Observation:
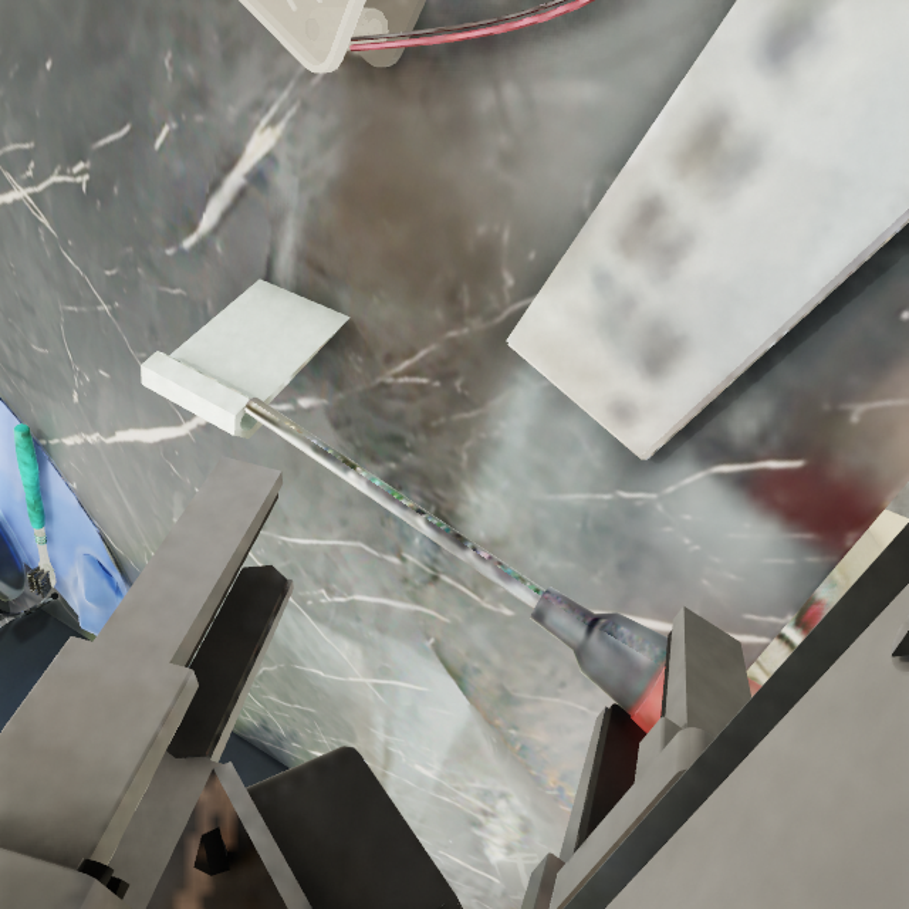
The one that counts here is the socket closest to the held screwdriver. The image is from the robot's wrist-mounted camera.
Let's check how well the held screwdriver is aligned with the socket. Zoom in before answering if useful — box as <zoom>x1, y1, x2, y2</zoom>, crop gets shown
<zoom>190, 330, 340, 480</zoom>
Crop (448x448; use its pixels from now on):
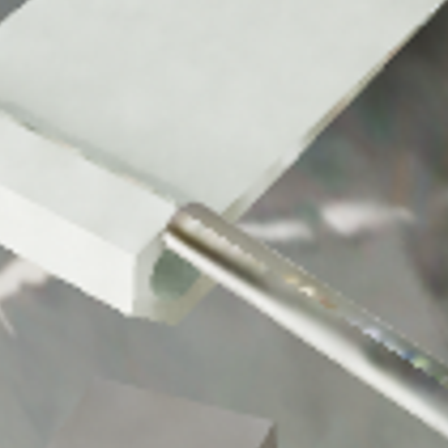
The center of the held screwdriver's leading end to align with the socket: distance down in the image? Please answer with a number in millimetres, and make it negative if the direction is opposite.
+4.1
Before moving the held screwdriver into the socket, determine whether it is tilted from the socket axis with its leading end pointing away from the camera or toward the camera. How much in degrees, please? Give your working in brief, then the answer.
If it were straight, the held screwdriver would be seen about 51° from end-on
It's seen about 54° from end-on
Its back end leans 54 - 51 = 3° away from the camera, so its leading end points toward the camera
Answer: 3° toward
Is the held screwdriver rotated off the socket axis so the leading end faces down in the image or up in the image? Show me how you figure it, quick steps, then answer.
Leading end at (182, 222)
20 mm back along its center line: (334, 328)
If it were straight, that would be at (340, 304)
The difference has a component of 23.2 px down in the image
At about 11.0 px/mm, that's 23.2 / 11.0 = 2.1 mm
Its back end leans asin(2.1 / 20) = 6° that way, so its leading end points up in the image
Answer: up
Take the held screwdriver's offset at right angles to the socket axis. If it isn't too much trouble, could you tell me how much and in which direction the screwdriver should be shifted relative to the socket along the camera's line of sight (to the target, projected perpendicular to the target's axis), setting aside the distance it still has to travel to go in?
5.3 mm away from the camera
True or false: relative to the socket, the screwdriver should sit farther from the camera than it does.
True
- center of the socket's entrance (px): (178, 268)
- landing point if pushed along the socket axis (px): (167, 214)
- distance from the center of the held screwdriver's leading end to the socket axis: 6.7 mm
